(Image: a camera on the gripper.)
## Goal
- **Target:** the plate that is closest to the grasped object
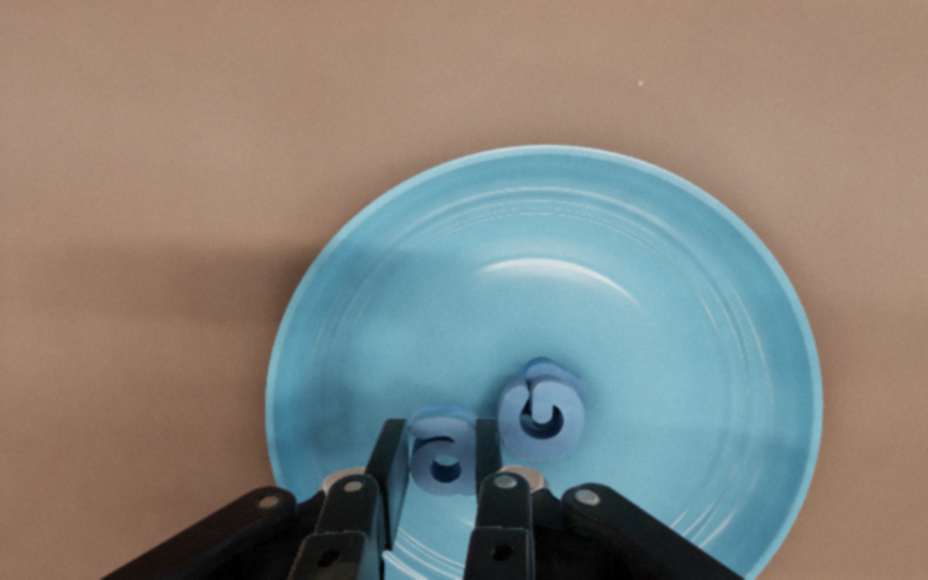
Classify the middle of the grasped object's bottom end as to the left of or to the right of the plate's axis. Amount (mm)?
Left, 32.0 mm
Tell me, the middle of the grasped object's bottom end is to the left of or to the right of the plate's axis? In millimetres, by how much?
Left, 32.0 mm
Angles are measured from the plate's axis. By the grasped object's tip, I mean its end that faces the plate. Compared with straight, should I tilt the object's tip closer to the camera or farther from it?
Farther from the camera.
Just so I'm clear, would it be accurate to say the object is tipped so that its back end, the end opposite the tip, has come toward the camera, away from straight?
No
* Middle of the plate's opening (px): (537, 428)
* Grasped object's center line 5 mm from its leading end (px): (445, 452)
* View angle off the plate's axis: 25°
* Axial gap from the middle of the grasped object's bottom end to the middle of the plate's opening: 10.0 mm
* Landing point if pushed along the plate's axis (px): (448, 429)
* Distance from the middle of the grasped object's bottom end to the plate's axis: 32.1 mm
